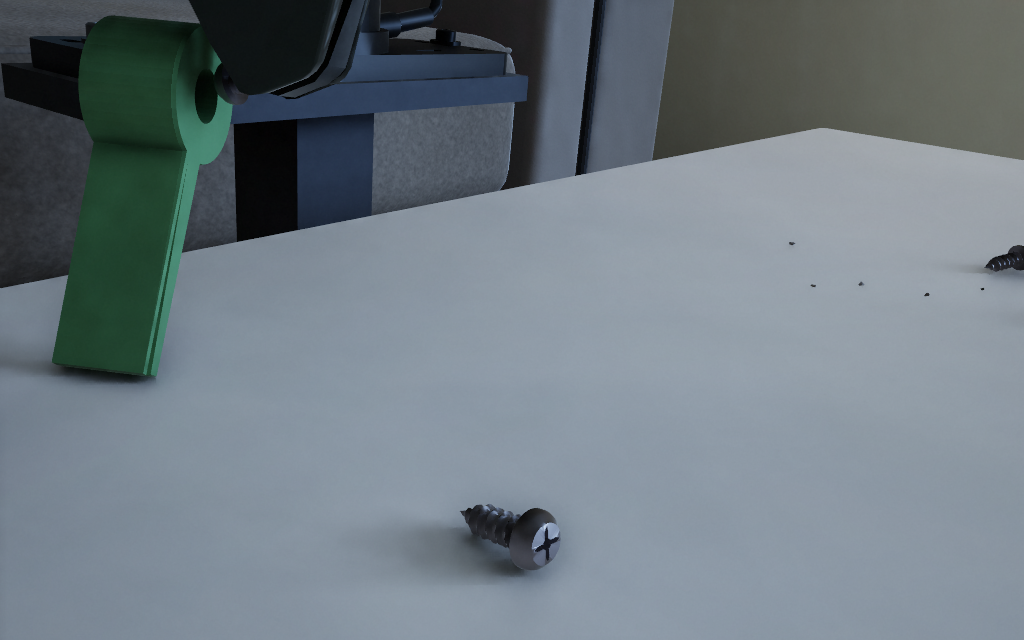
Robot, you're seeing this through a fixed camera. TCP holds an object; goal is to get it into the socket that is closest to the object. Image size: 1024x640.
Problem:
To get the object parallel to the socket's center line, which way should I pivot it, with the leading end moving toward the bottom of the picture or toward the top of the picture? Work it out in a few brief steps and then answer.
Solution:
Leading end at (222, 84)
10 mm back along its center line: (281, 74)
If it were straight, that would be at (290, 91)
The difference has a component of 15.2 px toward the top of the picture
At about 7.22 px/mm, that's 15.2 / 7.22 = 2.1 mm
Its tail end leans asin(2.1 / 10) = 12° that way, so its leading end points toward the bottom of the picture
Answer: Up

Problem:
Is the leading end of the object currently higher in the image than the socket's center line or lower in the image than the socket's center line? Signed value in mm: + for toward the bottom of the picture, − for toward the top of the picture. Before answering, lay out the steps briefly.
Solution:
Leading end at (222, 84), socket at (206, 96)
Gap along the axis ≈ 3.2 mm
Pushed straight in, it lands at (201, 82)
Its miss has a component of 13.4 px toward the top of the picture
Scale that way ≈ 7.02 px/mm
Offset = 13.4 / 7.02 = 1.9 mm
Answer: -1.9

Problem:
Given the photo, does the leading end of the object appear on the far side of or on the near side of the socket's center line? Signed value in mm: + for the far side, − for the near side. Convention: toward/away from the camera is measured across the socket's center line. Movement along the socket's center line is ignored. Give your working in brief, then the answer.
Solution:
Leading end at (222, 84), socket at (206, 96)
Gap along the axis ≈ 3.2 mm
Pushed straight in, it lands at (201, 82)
Its miss has a component of 5.6 px to the near side
Scale that way ≈ 2.9 px/mm
Offset = 5.6 / 2.9 = 1.9 mm
Answer: -1.9

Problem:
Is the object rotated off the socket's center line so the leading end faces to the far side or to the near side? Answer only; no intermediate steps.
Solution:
Far side
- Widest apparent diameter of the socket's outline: 56 px
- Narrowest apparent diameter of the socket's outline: 23 px
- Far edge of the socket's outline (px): (217, 97)
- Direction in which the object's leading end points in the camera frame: [-0.94, 0.05, 0.35]
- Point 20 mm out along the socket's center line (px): (339, 109)
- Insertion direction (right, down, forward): [-0.99, -0.11, 0.07]
